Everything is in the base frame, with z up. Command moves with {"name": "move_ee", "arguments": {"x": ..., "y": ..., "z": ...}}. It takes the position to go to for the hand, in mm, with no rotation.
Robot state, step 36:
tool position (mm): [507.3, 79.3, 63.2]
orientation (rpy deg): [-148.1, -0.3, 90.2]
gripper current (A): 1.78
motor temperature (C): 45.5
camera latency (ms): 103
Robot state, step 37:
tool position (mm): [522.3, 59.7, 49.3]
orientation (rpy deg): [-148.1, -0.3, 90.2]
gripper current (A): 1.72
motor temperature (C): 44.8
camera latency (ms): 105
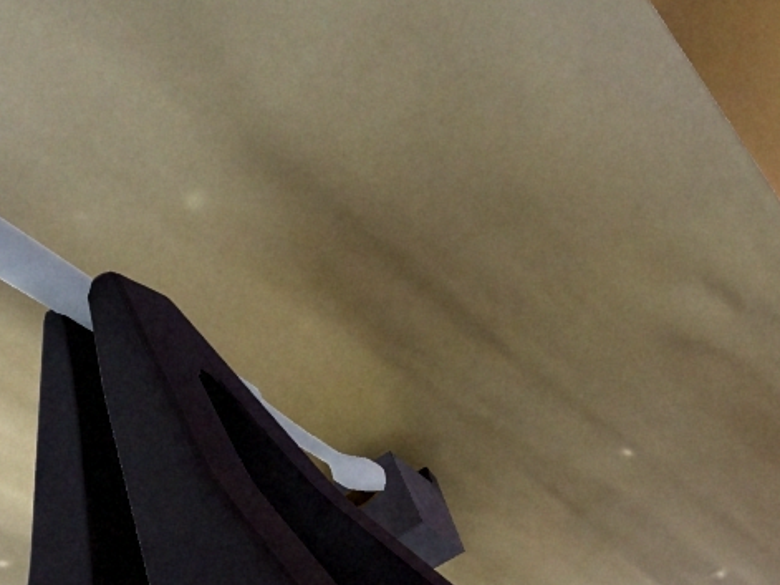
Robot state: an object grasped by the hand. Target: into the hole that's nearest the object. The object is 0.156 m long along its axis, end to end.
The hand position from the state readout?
[522.3, 59.7, 49.3]
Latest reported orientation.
[-148.1, -0.3, 90.2]
